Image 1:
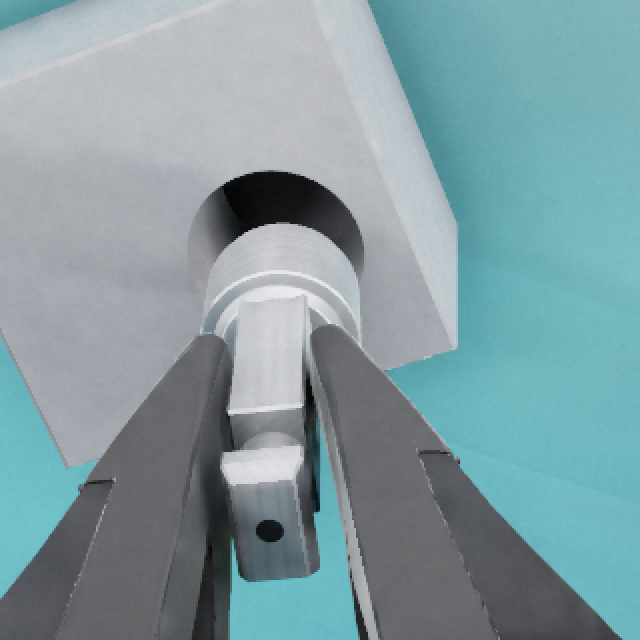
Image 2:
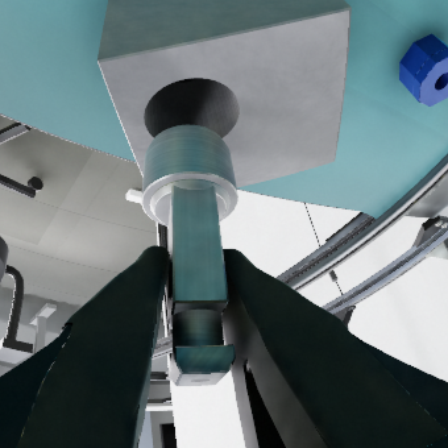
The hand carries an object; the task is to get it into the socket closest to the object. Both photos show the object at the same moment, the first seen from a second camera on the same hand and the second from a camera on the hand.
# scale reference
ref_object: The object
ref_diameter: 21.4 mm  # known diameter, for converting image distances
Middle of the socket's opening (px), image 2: (192, 116)
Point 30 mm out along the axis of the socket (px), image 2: (208, 205)
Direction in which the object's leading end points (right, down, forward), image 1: [0.04, -0.35, 0.94]
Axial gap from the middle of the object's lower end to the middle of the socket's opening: 13 mm
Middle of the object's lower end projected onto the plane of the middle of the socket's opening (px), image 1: (292, 247)

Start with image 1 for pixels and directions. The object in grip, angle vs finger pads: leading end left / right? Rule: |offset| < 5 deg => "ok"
ok
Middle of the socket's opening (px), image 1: (275, 254)

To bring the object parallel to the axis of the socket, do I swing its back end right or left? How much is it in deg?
5 deg left
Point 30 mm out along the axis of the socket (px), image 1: (249, 347)
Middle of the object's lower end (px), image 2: (187, 152)

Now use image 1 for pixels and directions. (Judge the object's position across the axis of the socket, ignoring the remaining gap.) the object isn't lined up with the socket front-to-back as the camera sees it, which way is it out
forward, toward the camera

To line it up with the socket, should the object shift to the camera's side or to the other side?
the other side
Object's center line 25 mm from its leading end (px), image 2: (191, 235)
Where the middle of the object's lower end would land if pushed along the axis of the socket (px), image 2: (182, 118)
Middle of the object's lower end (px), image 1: (283, 284)
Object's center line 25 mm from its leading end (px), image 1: (278, 377)

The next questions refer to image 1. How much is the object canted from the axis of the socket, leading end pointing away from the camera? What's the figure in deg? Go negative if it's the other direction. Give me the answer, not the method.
-1

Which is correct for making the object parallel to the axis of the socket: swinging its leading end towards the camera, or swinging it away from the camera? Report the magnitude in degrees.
1 deg away

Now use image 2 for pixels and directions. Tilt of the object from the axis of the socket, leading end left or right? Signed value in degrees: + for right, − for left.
4

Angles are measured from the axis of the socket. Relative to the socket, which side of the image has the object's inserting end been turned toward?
Right
